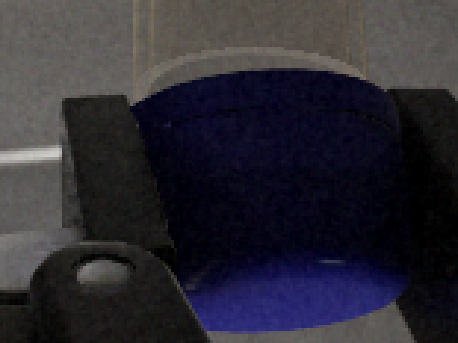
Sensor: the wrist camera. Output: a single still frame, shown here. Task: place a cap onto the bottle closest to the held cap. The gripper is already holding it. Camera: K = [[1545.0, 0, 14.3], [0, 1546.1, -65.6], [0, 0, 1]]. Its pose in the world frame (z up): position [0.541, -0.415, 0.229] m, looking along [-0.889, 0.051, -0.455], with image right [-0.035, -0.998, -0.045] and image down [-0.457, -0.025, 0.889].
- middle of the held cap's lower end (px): (254, 121)
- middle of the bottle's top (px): (249, 93)
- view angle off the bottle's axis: 69°
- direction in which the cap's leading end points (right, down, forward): [-0.03, -0.89, 0.46]
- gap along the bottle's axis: 2.5 mm
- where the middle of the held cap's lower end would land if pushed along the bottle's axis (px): (253, 99)
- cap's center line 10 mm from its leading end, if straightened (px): (256, 211)

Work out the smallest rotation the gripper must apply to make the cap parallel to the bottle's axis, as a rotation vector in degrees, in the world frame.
[-4, 0, 0]

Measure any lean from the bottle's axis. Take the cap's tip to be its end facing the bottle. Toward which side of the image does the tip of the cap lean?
Left

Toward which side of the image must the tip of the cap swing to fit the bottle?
Right

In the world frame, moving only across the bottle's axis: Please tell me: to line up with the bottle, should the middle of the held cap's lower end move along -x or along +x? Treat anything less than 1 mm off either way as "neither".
+x

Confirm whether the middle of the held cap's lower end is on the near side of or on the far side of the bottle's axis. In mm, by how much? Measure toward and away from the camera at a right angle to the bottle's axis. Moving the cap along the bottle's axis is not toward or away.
1.8 mm to the far side

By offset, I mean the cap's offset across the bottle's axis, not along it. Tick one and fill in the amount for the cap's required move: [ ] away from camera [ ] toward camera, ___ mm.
Toward camera, 1.8 mm

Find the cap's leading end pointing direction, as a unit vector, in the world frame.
[-0.01, 0.08, -1.00]

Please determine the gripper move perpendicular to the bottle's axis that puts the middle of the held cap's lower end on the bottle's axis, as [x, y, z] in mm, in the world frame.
[1.7, 0.6, 0.0]
